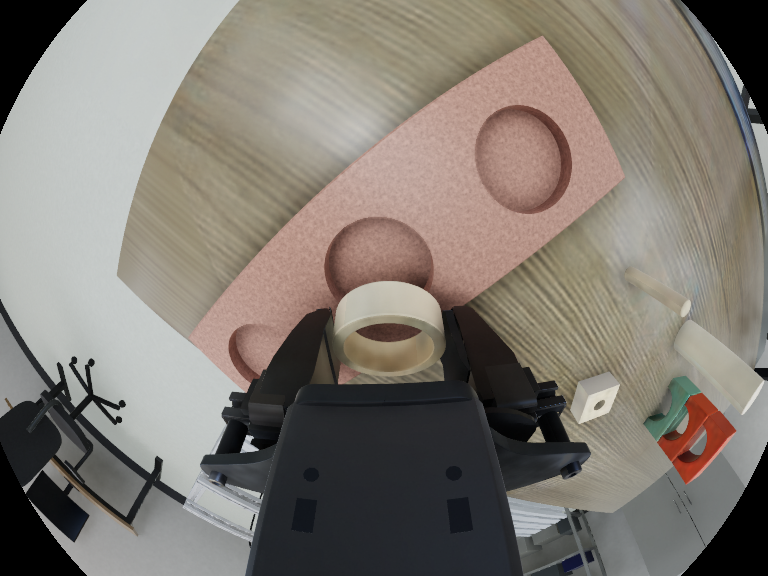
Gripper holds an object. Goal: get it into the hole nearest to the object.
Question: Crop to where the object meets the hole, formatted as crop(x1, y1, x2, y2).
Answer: crop(240, 140, 500, 400)
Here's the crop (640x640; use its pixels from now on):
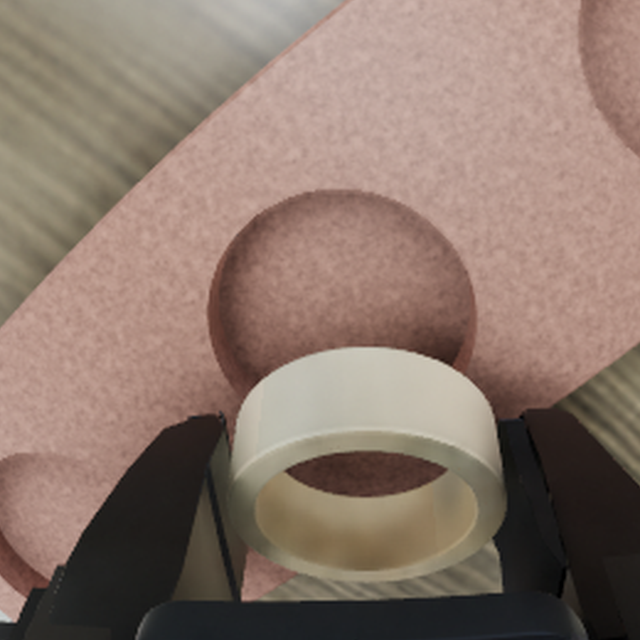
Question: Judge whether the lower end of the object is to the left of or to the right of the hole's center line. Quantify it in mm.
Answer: Right, 5.3 mm
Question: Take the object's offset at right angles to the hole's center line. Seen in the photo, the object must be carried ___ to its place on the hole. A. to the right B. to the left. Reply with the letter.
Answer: B
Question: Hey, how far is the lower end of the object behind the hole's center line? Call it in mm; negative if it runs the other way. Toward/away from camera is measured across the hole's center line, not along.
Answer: 14.3
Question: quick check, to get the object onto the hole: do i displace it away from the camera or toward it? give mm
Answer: toward the camera, 14.3 mm
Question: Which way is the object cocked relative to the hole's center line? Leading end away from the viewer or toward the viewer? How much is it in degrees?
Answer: Toward, 22.4°
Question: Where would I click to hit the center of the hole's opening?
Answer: (341, 324)
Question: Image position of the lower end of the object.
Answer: (366, 438)
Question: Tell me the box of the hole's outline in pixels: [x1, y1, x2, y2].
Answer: [207, 189, 476, 444]
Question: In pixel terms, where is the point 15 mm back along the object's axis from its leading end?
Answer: (367, 519)
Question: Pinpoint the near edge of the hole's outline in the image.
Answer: (350, 188)
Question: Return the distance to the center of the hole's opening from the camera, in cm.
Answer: 11.5 cm
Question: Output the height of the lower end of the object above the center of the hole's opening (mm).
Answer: 11.7 mm
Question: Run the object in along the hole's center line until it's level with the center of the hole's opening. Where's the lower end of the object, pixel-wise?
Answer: (367, 405)
